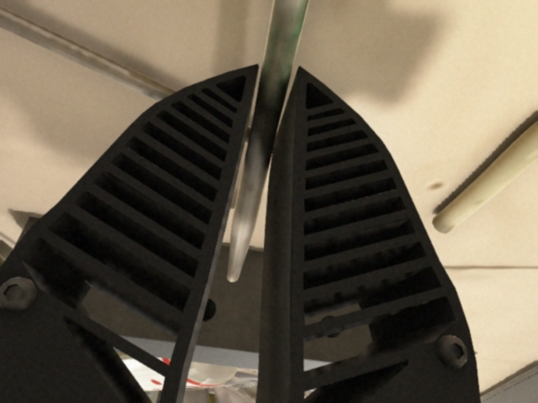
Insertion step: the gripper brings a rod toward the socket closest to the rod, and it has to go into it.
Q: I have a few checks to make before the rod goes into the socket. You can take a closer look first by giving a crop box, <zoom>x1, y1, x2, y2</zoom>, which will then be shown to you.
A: <zoom>130, 210, 270, 350</zoom>
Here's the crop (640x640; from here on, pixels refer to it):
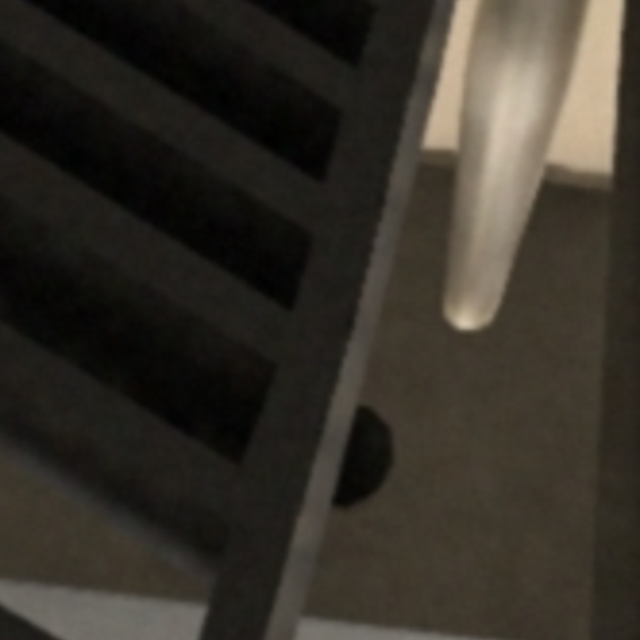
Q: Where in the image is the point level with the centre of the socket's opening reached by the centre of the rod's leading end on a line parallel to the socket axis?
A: (441, 429)
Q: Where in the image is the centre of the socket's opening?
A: (341, 454)
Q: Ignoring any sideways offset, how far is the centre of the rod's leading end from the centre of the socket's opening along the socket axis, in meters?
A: 0.0289 m
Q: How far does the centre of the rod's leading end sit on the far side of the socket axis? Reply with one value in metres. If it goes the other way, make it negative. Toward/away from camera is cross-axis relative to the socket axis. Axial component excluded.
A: 0.0034
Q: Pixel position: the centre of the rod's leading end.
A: (470, 304)
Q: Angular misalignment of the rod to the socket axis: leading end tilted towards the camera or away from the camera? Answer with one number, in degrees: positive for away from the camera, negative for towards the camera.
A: -0.2
